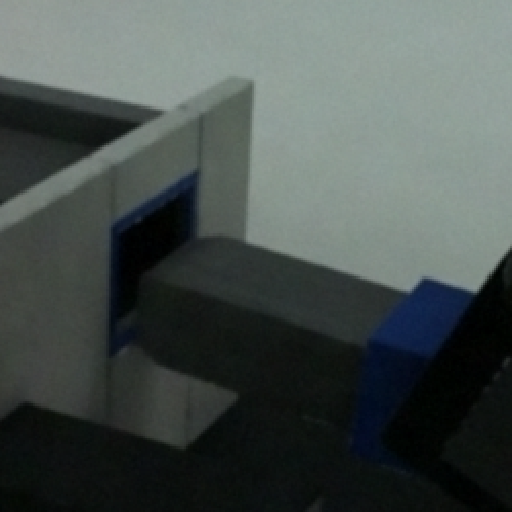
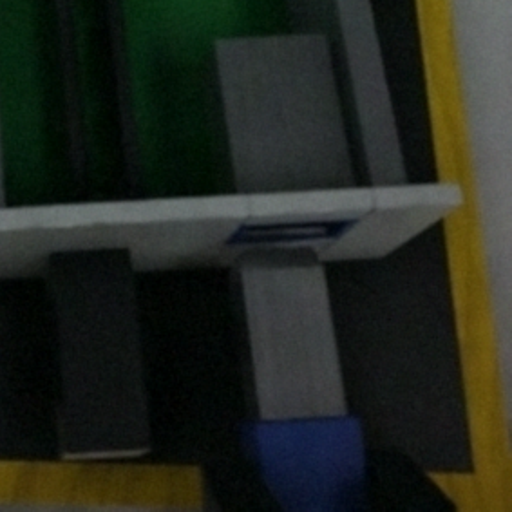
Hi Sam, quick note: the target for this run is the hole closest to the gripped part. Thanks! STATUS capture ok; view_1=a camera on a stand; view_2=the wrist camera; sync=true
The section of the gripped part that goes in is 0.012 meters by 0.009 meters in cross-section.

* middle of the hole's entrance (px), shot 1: [155, 262]
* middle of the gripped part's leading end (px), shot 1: [161, 289]
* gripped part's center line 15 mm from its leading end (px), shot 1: [305, 336]
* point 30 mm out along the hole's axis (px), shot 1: [449, 336]
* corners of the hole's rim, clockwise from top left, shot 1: [121, 236], [189, 190], [185, 286], [118, 338]
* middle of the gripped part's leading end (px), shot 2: [271, 251]
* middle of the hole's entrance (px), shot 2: [291, 232]
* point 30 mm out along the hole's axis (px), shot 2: [328, 453]
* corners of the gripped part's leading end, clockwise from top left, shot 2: [229, 256], [239, 250], [316, 245], [303, 252]
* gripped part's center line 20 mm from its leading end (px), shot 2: [293, 396]
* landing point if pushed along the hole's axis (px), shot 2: [269, 234]
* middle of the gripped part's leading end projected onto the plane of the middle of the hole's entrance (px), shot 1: [139, 283]

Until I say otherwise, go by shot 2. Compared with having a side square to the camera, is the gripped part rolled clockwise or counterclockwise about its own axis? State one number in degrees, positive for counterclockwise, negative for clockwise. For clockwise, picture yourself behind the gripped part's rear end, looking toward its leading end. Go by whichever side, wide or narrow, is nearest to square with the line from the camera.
-13

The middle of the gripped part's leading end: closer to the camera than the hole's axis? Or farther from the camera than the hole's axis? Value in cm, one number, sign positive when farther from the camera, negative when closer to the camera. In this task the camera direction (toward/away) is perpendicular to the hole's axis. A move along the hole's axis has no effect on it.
0.03

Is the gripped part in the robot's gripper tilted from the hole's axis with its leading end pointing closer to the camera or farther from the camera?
closer

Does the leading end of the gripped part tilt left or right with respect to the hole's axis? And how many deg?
1° right

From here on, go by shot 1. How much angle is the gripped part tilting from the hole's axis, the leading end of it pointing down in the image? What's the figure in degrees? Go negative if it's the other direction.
-3

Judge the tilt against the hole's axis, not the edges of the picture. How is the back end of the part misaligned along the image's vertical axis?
Tilted down

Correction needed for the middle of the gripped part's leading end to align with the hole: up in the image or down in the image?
up

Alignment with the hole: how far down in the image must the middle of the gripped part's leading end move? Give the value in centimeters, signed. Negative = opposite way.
-0.23
